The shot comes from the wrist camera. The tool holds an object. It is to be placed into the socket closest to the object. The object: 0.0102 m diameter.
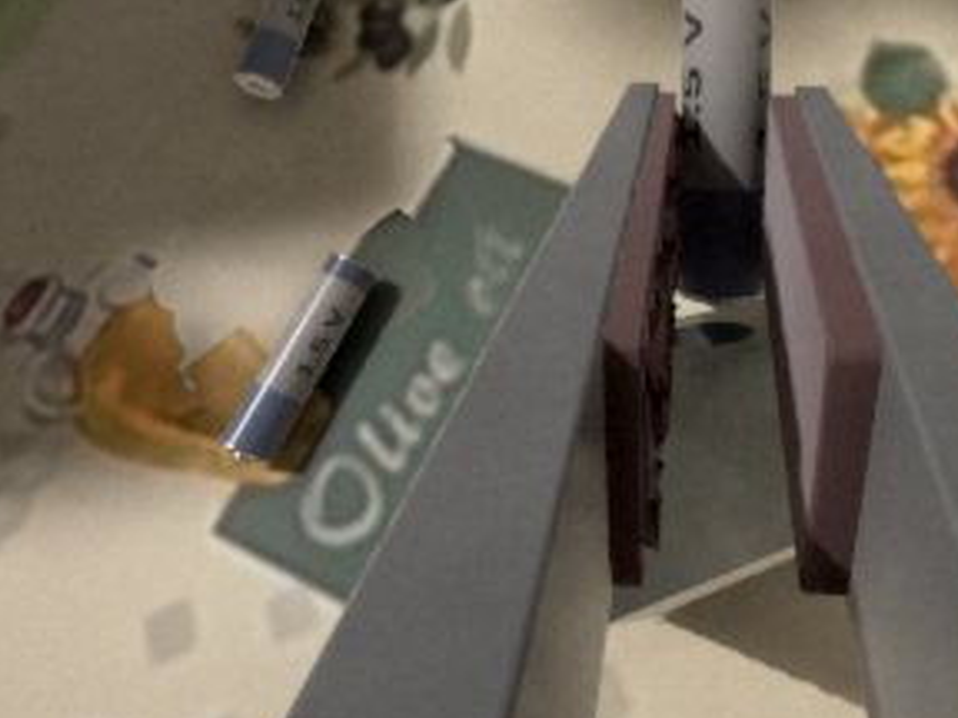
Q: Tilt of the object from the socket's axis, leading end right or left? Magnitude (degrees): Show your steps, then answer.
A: Leading end at [721, 305]
30 mm back along its center line: [726, 45]
If it were straight, that would be at [701, 46]
The difference has a component of 25.3 px right
At about 8.91 px/mm, that's 25.3 / 8.91 = 2.8 mm
Its rear end leans asin(2.8 / 30) = 5° that way, so its leading end points left
=> 5 deg left
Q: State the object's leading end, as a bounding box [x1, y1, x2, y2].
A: [678, 297, 764, 315]
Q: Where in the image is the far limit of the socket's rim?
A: [706, 322]
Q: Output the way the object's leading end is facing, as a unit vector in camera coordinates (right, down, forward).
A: [-0.01, 0.98, 0.19]
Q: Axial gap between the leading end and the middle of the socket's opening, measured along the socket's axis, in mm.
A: 3.4 mm
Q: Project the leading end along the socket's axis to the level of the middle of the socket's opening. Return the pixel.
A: [723, 333]
